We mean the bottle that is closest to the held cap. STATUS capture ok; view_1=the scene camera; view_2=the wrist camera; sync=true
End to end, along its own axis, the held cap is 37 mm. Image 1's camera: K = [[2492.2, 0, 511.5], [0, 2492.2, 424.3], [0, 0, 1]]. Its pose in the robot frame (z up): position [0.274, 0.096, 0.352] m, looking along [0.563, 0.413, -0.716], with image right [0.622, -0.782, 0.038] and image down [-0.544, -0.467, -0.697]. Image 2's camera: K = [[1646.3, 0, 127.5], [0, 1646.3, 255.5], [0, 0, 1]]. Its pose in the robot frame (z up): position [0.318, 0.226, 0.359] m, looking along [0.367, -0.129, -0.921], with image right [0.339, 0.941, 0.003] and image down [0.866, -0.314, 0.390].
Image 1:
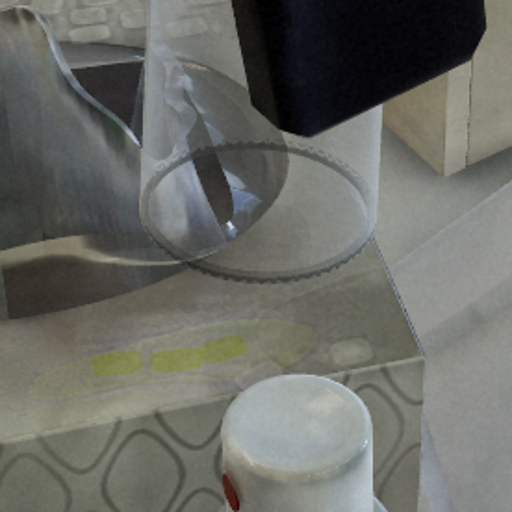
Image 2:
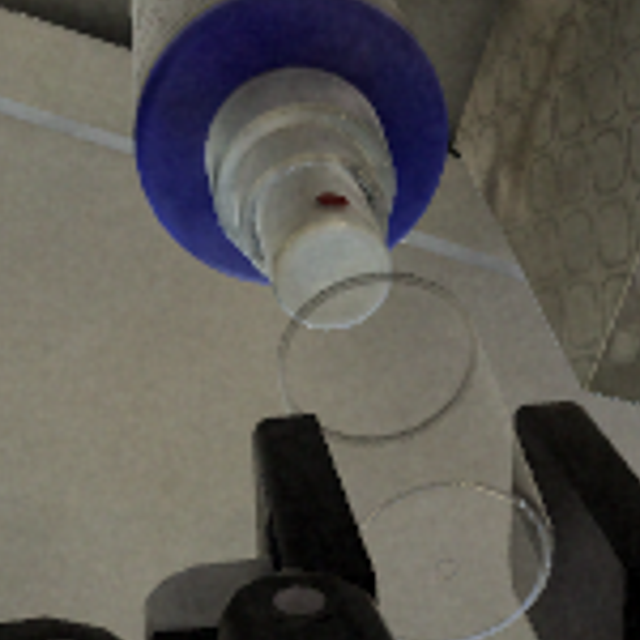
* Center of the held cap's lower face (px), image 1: [258, 211]
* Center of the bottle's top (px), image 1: [296, 422]
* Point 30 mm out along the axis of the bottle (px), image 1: [289, 208]
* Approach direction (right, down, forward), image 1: [-0.04, 0.70, 0.72]
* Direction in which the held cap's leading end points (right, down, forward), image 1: [-0.10, 0.75, 0.65]
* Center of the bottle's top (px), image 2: [332, 276]
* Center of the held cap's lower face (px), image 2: [377, 359]
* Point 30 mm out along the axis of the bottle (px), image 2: [363, 382]
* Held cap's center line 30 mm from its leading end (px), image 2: [430, 523]
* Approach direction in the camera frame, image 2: [0.00, -0.39, 0.92]
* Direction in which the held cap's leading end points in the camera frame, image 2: [-0.04, -0.48, 0.88]
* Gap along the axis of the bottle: 29.6 mm
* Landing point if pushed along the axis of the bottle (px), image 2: [344, 258]
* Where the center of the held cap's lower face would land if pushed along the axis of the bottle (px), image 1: [268, 422]
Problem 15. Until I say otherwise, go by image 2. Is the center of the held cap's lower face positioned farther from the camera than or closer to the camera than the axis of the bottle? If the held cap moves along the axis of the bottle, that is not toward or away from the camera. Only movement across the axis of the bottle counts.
Closer
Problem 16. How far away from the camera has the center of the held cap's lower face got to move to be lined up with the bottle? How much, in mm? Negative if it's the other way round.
+2.0
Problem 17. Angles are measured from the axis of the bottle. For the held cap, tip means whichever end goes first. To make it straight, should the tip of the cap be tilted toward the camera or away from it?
The tip should be tilted 6.2° away from the camera.
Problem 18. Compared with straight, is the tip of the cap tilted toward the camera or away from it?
The tip is tilted 6.2° toward the camera.
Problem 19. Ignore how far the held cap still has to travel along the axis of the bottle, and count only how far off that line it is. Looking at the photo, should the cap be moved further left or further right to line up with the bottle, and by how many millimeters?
Further left, 2.2 mm
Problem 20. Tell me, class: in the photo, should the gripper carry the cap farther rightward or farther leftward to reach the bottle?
It should carry it farther leftward.
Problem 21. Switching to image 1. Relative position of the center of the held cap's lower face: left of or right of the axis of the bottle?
Left
